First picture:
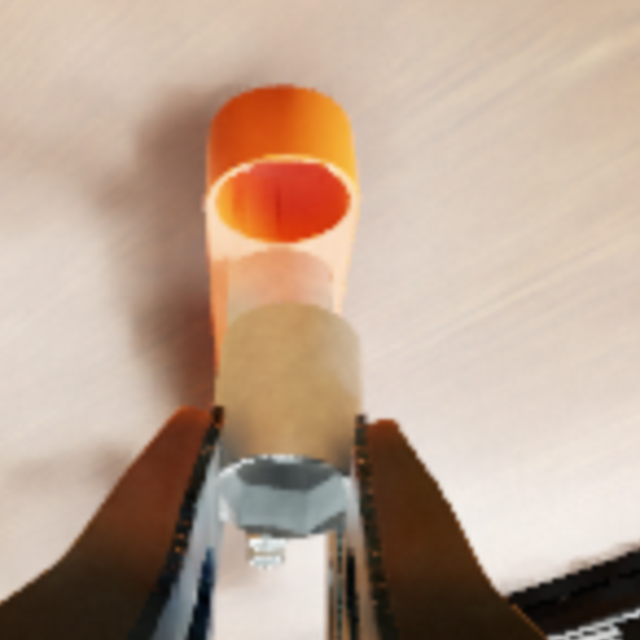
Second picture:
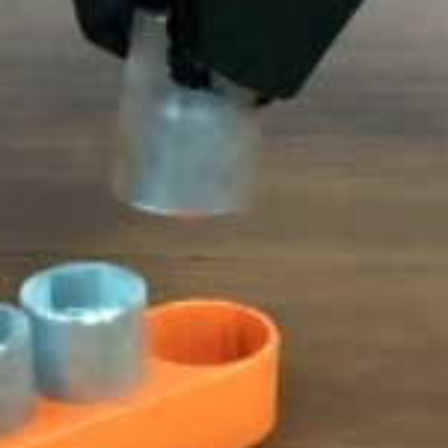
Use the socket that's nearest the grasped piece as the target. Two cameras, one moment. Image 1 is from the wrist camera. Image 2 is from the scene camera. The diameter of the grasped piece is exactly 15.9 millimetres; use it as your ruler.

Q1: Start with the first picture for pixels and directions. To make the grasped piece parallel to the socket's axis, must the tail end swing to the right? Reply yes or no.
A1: yes
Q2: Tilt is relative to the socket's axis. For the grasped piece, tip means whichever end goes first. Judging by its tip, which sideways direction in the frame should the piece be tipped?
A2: Left
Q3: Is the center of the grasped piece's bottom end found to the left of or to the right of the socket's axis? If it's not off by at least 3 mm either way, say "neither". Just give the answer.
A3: neither
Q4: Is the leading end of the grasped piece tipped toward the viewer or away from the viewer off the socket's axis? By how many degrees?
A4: away, 14°
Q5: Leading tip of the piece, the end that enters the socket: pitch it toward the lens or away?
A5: Toward the lens
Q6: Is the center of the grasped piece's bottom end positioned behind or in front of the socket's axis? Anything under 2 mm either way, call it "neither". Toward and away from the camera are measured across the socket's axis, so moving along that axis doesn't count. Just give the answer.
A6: behind
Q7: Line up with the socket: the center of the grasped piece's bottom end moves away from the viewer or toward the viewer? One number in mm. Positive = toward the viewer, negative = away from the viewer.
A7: +3
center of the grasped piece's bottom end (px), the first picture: [291, 348]
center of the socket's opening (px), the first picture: [282, 203]
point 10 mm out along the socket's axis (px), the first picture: [285, 273]
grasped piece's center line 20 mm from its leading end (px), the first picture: [285, 496]
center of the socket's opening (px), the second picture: [203, 333]
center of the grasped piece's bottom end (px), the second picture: [180, 202]
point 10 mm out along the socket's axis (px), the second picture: [202, 256]
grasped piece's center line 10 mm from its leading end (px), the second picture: [191, 114]
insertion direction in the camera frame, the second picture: [0.01, 0.88, 0.47]
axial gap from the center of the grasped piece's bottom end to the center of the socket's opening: 18 mm
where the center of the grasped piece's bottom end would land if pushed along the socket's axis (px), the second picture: [182, 343]
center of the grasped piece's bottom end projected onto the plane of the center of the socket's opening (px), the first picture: [286, 220]
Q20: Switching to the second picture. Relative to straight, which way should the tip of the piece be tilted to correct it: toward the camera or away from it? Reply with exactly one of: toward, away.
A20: away
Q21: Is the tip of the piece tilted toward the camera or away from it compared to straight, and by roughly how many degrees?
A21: Toward the camera, 11°
